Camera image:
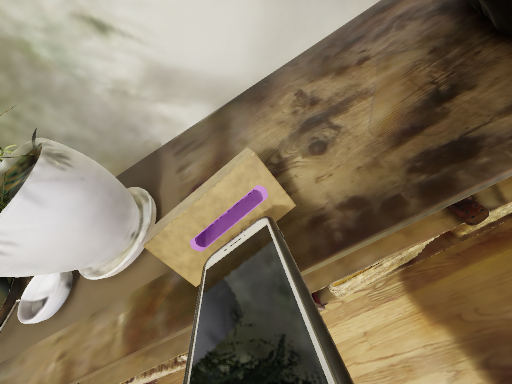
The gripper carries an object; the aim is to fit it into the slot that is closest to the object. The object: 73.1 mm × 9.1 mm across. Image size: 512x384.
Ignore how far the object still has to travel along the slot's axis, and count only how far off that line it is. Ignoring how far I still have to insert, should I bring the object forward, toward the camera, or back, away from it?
I should bring it forward.
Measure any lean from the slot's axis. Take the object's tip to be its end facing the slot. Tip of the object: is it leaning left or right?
Right.
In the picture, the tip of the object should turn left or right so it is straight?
left
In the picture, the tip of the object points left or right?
right
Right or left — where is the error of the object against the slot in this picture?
Right
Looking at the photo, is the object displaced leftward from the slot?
No
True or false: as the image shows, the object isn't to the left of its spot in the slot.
True
